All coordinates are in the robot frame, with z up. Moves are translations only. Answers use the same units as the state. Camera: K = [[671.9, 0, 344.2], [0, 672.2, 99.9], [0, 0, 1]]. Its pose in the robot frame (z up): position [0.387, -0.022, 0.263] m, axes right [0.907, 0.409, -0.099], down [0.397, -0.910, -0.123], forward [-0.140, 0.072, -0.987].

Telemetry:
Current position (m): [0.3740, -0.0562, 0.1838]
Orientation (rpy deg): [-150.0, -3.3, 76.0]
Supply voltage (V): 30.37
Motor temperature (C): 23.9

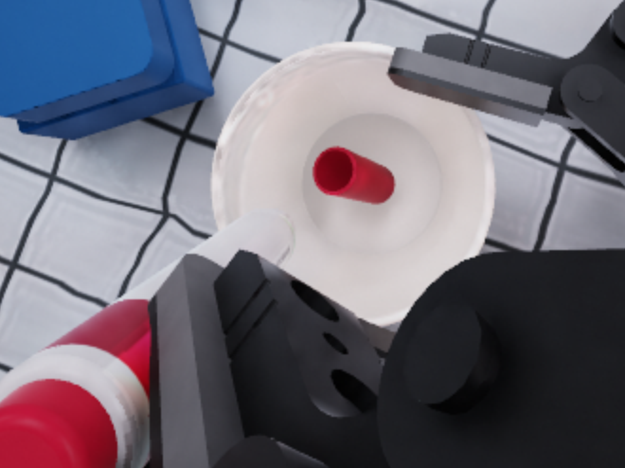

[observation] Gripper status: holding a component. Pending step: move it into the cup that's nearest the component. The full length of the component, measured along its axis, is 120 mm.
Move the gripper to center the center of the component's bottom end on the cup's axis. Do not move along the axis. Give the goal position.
[0.3862, -0.0370, 0.1838]
